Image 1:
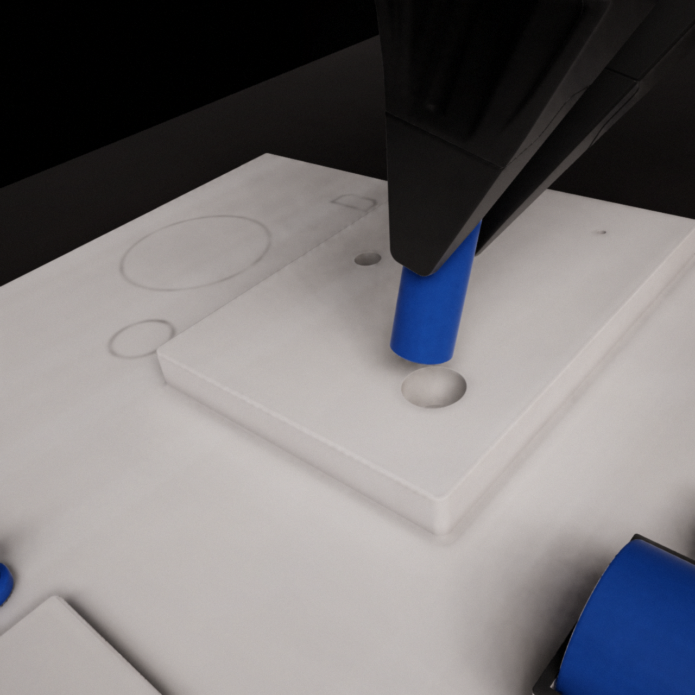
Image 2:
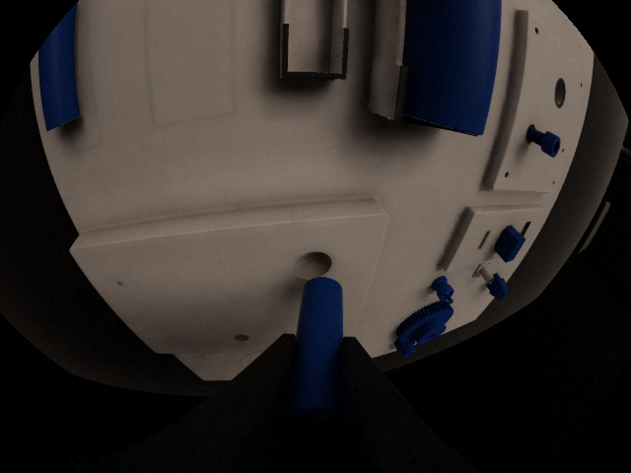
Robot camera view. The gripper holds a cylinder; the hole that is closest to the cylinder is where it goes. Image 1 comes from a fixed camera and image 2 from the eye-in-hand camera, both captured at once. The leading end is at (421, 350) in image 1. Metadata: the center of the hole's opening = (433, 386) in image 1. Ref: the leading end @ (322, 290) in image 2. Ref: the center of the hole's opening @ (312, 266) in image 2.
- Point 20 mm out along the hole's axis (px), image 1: (429, 323)
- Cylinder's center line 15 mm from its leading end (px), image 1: (431, 295)
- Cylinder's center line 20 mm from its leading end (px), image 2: (319, 331)

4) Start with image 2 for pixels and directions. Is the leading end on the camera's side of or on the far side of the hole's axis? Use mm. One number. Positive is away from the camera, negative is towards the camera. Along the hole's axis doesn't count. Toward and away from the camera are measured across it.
2.2

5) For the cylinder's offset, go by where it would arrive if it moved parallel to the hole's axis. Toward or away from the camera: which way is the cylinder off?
Away from the camera

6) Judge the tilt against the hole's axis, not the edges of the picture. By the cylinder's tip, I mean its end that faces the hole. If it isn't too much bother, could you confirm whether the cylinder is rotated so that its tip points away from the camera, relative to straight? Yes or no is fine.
Yes

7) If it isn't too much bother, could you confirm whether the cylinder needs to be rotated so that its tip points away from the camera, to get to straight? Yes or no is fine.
No
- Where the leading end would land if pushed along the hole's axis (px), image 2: (316, 269)

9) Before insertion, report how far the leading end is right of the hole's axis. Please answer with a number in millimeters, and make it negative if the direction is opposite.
1.3
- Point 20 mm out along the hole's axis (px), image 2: (323, 303)

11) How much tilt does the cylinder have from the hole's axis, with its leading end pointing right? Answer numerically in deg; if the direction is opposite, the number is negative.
15

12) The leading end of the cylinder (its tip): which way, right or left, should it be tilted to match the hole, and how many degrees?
Left, 15°
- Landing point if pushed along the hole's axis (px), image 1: (423, 387)
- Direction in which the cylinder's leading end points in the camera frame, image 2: [0.07, -0.56, 0.82]

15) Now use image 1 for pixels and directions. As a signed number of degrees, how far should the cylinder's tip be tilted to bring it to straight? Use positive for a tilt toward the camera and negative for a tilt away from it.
-10°
